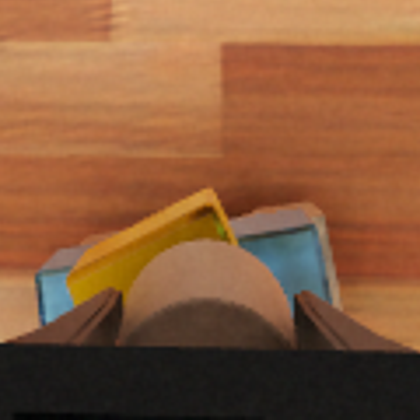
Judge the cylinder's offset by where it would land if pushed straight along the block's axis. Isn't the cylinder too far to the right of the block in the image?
Yes

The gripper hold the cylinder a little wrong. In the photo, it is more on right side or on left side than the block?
Right side
